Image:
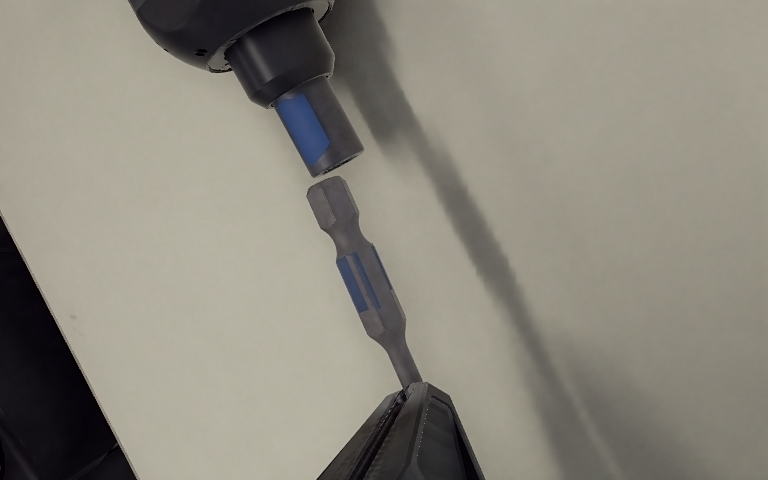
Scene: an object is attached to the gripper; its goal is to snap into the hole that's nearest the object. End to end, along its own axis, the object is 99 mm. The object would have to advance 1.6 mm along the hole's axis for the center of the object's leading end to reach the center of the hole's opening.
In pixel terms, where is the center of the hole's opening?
(339, 165)
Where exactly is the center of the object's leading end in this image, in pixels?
(323, 182)
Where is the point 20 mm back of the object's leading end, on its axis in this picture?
(373, 296)
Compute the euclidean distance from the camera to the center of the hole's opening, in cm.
12.8 cm
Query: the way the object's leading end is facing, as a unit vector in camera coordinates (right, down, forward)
[-0.40, -0.91, 0.01]
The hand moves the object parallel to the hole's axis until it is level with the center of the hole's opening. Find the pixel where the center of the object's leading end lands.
(318, 173)
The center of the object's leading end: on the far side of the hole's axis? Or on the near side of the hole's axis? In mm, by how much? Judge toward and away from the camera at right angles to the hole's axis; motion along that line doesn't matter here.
Unclear from this view: somewhere between 17.0 mm to the near side and 3.0 mm to the near side. A closer look or another angle would help.
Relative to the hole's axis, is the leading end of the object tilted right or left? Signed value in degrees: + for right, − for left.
+5
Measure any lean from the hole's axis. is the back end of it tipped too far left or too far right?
left
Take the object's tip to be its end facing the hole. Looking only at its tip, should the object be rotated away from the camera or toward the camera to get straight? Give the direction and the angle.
Toward the camera, 4°
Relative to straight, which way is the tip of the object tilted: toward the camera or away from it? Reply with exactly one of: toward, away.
away
